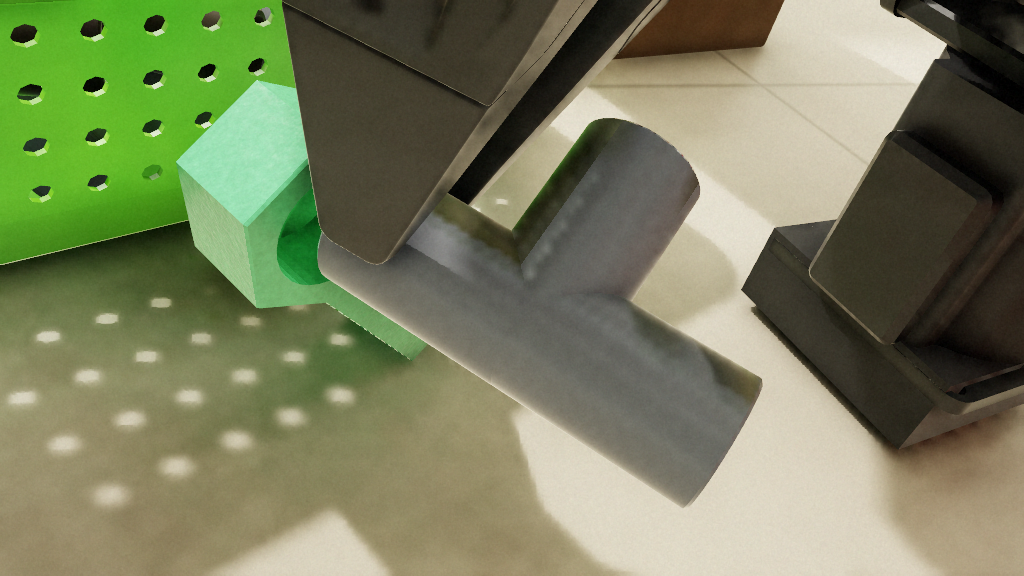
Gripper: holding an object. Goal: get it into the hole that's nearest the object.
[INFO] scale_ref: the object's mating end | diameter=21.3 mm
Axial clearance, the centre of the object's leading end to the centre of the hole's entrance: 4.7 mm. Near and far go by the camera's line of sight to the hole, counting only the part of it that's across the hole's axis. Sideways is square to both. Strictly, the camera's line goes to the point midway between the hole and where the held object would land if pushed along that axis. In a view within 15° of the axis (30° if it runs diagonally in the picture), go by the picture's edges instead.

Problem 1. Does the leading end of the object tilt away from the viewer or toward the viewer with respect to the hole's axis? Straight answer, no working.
Toward
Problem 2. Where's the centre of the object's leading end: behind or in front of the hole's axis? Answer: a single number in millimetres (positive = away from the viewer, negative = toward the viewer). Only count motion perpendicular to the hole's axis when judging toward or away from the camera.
-2.8
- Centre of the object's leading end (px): x=360, y=219
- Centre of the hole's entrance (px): x=335, y=228
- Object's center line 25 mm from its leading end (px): x=489, y=299
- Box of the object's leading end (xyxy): [315, 159, 401, 277]
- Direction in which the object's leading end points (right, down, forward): [-0.83, -0.51, 0.23]
